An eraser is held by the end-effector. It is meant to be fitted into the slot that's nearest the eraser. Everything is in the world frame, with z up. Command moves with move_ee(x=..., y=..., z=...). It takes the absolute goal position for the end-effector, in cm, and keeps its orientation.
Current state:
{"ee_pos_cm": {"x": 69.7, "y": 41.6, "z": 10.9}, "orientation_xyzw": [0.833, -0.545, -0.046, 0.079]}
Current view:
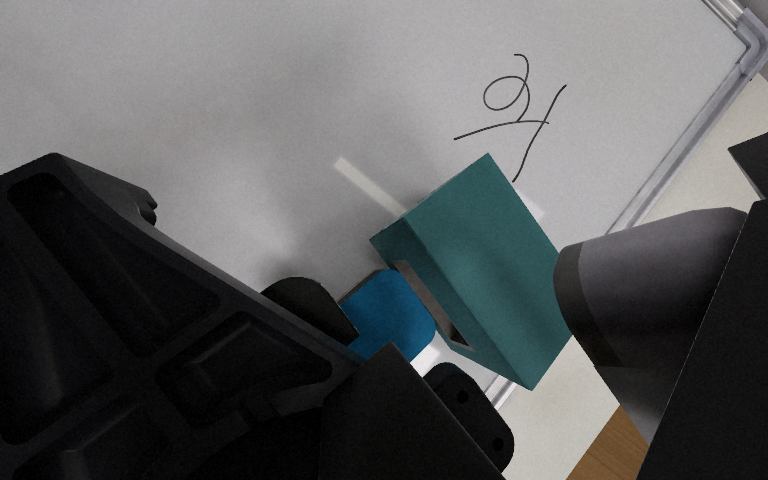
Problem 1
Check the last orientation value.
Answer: [0.833, -0.545, -0.046, 0.079]
